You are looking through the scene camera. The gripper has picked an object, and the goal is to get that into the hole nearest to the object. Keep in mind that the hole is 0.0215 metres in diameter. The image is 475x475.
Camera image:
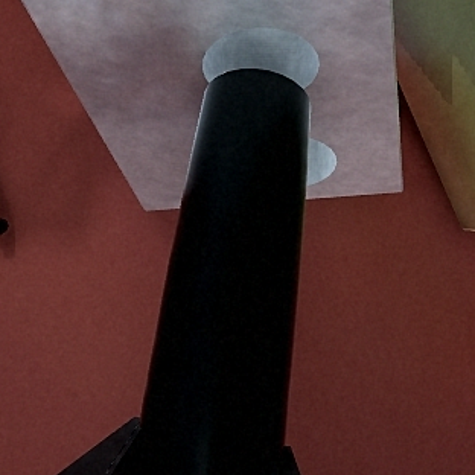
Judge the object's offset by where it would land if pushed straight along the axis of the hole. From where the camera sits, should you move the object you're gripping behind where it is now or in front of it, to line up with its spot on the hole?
In front
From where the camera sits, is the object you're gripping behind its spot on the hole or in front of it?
Behind
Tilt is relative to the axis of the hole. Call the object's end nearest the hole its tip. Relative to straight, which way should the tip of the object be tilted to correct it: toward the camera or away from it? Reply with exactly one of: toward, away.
away
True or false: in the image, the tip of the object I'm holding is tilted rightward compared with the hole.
True
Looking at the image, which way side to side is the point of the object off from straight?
Right
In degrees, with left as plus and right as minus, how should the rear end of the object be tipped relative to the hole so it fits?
-7.4°
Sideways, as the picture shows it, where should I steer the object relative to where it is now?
Further right
